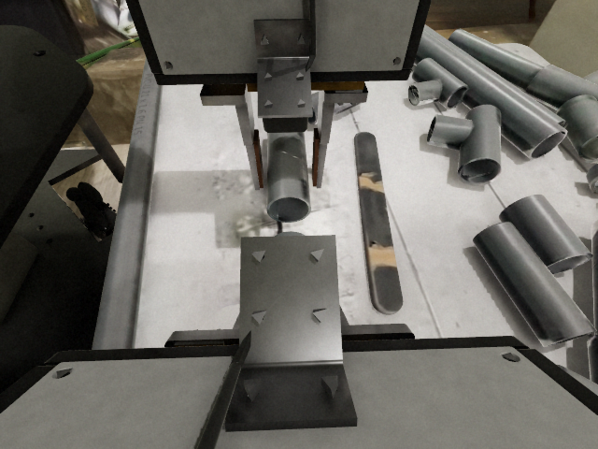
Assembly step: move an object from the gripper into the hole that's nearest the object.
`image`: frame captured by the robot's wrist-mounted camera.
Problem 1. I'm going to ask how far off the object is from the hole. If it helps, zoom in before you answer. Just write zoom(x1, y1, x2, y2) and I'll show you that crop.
zoom(220, 160, 330, 270)
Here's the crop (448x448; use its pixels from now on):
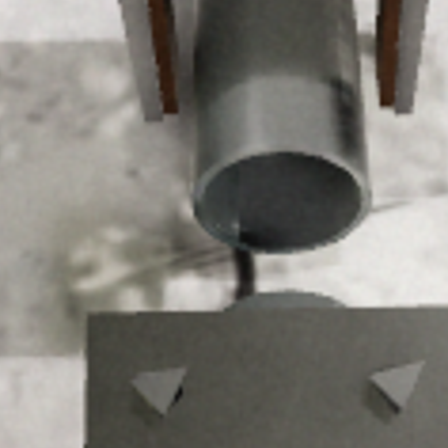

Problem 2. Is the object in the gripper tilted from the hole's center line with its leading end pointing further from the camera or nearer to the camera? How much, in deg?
further, 5°

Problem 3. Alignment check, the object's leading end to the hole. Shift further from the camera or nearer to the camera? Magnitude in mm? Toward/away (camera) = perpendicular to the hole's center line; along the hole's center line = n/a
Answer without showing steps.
nearer, 1.7 mm
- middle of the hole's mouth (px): (281, 201)
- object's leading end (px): (287, 337)
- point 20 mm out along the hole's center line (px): (285, 294)
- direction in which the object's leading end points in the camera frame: [-0.03, -0.78, 0.63]
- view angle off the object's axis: 55°
